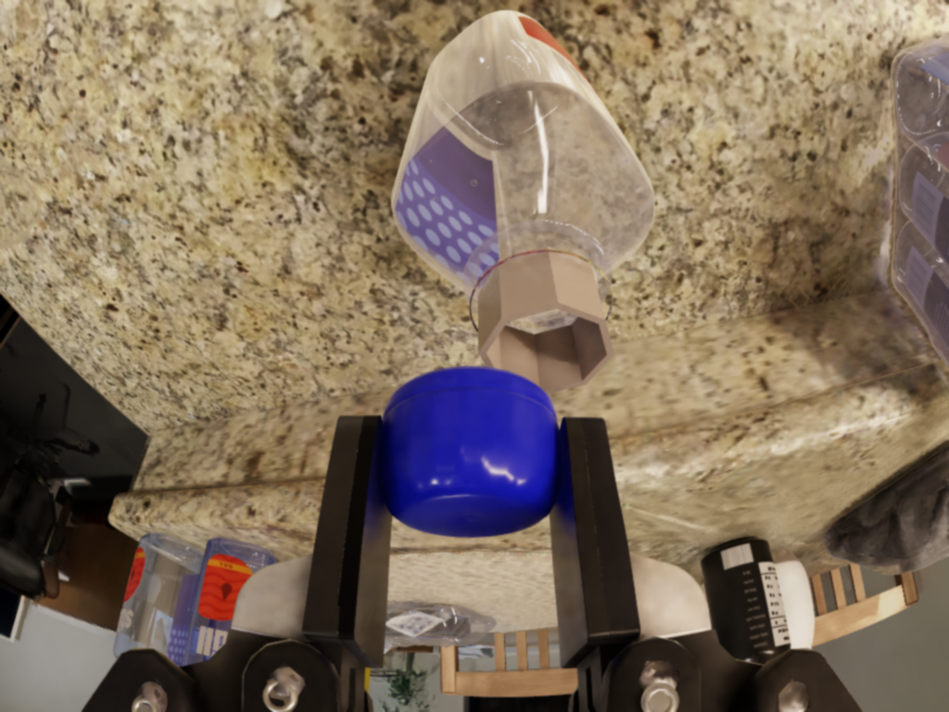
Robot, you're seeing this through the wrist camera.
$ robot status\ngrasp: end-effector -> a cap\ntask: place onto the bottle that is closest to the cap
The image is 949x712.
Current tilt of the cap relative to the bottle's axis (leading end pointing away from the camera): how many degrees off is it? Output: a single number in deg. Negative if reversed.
-4
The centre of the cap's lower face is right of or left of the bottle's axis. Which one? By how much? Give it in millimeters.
15.3 mm left
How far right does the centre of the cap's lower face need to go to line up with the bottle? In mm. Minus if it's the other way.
15.3
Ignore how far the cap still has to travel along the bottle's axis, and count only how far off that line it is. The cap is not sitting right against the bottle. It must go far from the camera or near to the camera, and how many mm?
Near to the camera, by 3.1 mm.
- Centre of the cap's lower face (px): [469, 412]
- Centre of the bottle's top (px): [547, 353]
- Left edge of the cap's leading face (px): [387, 416]
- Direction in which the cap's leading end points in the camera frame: [-0.01, -0.80, 0.60]
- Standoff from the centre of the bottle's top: 10.4 mm
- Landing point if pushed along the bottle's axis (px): [470, 368]
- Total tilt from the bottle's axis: 4°
